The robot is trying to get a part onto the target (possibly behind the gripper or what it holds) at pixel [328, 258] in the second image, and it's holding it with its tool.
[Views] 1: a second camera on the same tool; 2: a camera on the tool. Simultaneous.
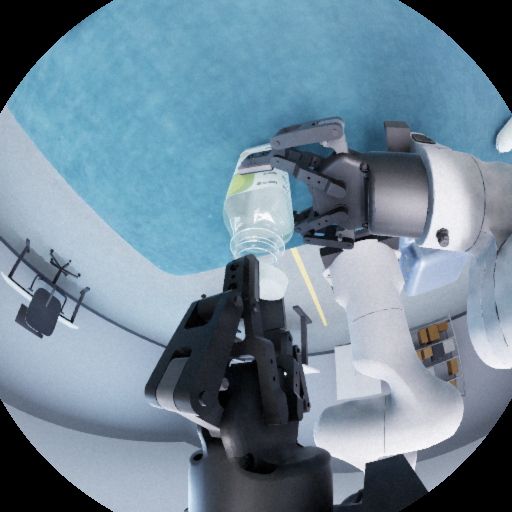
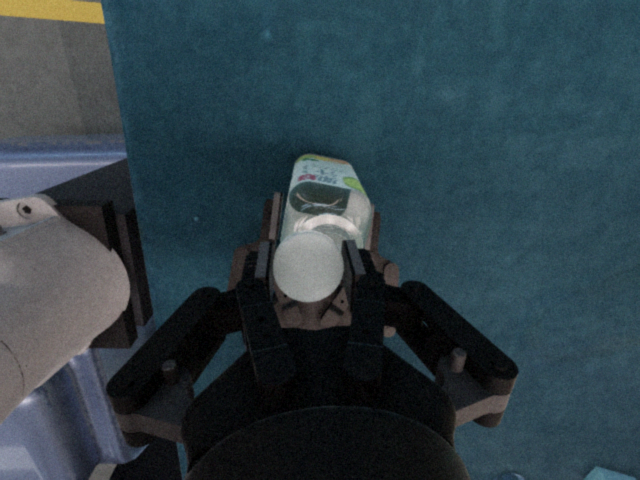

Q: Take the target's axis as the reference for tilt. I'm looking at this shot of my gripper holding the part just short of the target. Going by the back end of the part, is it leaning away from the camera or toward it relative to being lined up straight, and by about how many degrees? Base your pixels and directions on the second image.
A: Toward the camera, 15°
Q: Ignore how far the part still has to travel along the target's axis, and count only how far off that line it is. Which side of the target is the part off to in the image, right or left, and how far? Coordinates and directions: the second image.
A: Left, 11.9 mm
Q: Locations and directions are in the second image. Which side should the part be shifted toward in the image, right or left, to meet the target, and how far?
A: Right, 11.9 mm
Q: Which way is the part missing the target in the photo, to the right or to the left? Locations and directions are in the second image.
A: It's missing it to the left.
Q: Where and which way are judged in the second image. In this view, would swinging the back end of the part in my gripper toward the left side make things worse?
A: No
